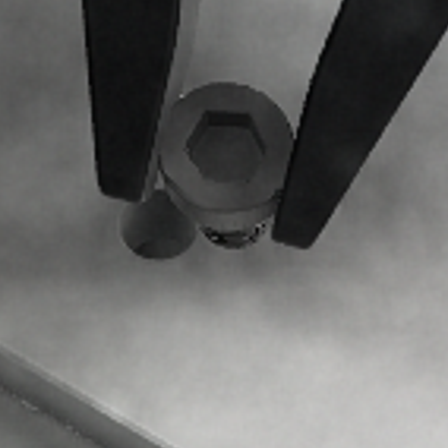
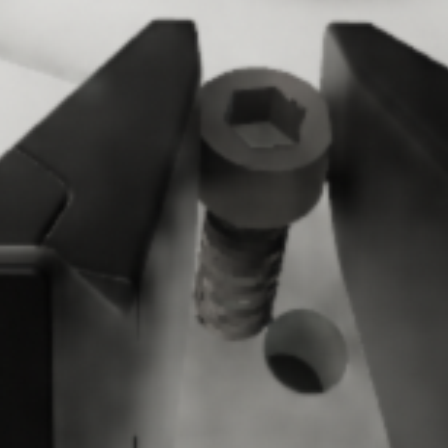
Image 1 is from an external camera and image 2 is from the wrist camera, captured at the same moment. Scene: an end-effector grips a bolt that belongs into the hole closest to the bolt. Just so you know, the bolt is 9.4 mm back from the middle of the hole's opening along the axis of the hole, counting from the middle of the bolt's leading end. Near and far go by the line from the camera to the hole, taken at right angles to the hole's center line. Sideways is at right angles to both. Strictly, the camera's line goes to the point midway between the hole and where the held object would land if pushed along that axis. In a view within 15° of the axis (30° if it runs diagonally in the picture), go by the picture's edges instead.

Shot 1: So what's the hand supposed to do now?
Tilt the bolt's top 2.7° to the right and 12.7° further from the camera, pivoting on its lower end. Shift the bolt 8.7 mm to the left and 3.3 mm further from the camera. Then push it straight in.
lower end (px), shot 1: x=234, y=214
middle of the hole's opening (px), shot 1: x=158, y=224
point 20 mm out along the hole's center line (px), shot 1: x=151, y=143
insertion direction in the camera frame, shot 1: [-0.16, 0.35, 0.92]
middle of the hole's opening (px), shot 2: x=306, y=350
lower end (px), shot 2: x=232, y=305
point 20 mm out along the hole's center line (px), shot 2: x=342, y=275
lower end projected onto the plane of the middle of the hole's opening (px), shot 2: x=221, y=338
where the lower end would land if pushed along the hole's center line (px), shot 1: x=233, y=248
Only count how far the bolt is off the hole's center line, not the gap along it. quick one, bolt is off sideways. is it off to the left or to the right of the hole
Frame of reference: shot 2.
to the left
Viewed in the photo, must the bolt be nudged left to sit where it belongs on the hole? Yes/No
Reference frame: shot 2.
No
